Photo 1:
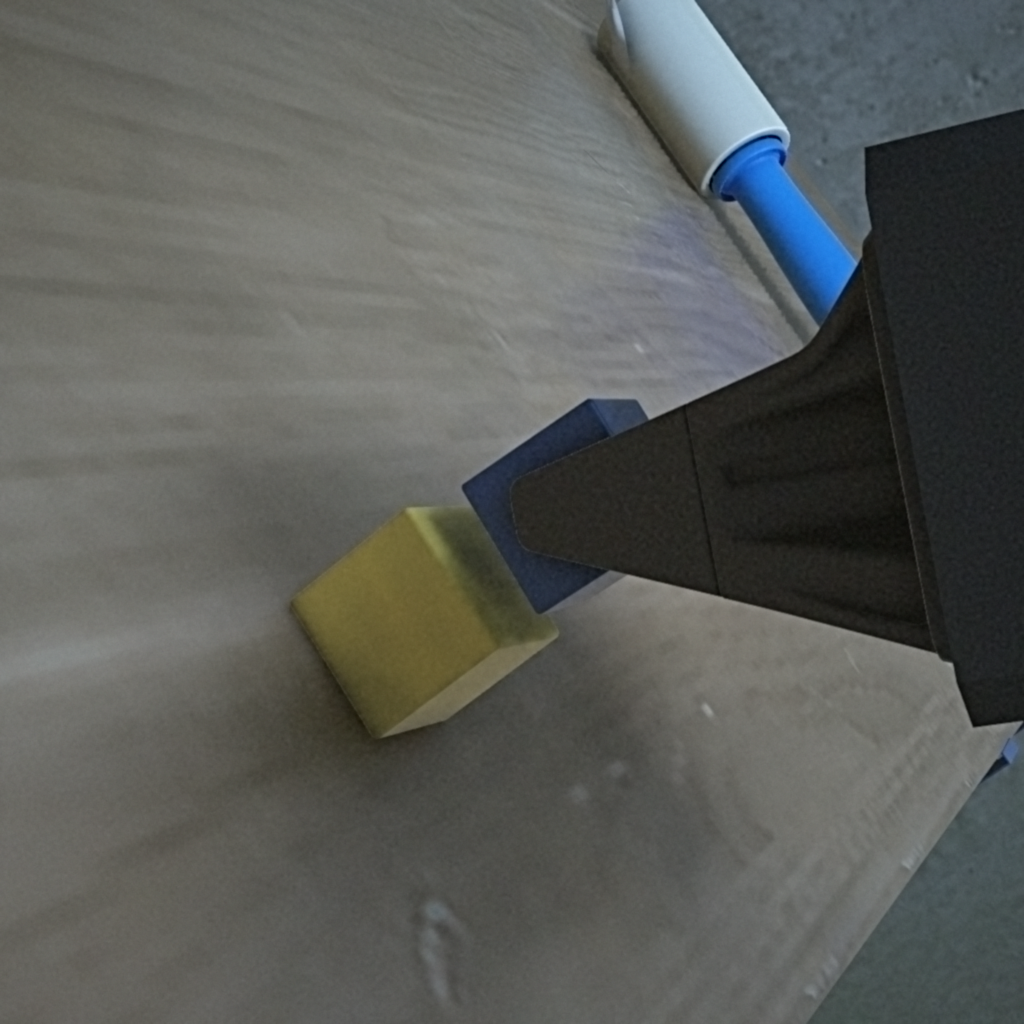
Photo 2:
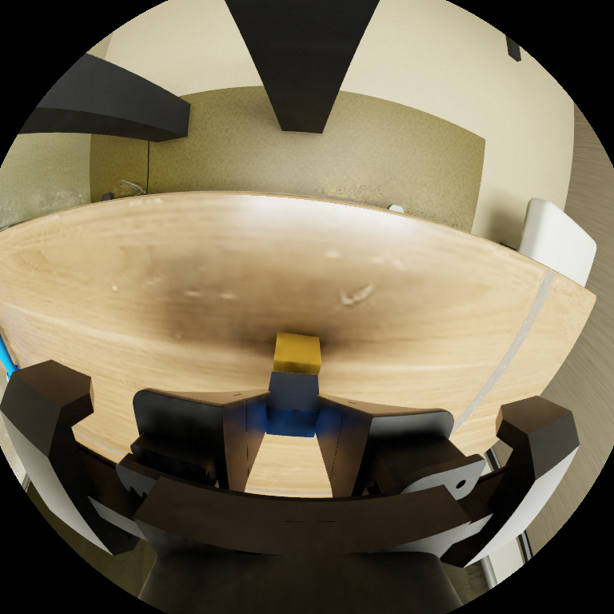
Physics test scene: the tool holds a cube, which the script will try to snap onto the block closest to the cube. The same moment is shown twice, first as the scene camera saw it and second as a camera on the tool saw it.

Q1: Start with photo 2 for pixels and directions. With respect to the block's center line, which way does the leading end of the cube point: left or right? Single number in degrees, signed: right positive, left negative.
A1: 1

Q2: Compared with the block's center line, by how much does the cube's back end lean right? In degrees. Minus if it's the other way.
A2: -1

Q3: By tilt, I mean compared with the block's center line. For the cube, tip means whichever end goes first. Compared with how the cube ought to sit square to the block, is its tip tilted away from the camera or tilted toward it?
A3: Away from the camera

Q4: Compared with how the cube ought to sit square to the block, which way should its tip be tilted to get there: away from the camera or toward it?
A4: Toward it

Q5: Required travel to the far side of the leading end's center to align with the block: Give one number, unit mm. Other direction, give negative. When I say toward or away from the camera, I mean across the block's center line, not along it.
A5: 0.3

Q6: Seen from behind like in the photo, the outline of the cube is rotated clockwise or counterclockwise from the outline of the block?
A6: counterclockwise

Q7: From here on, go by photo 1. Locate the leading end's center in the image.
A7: (524, 545)

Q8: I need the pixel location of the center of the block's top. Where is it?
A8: (487, 571)

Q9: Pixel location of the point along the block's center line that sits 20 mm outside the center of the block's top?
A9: (579, 499)

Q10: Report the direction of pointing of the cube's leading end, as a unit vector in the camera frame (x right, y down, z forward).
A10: [-0.79, 0.53, 0.32]

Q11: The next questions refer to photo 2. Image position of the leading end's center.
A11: (293, 388)

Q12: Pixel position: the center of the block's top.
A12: (294, 378)

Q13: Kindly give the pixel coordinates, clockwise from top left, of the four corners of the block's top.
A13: (273, 359), (322, 365), (313, 395), (270, 390)

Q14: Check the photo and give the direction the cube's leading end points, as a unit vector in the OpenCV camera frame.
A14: [-0.01, -0.43, 0.90]

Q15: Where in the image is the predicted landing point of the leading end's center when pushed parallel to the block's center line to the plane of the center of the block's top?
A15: (293, 378)

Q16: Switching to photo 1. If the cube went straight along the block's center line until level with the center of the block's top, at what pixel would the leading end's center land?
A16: (490, 572)

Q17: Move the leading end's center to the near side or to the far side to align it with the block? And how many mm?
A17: 0.7 mm to the near side

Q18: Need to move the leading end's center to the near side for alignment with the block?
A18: Yes
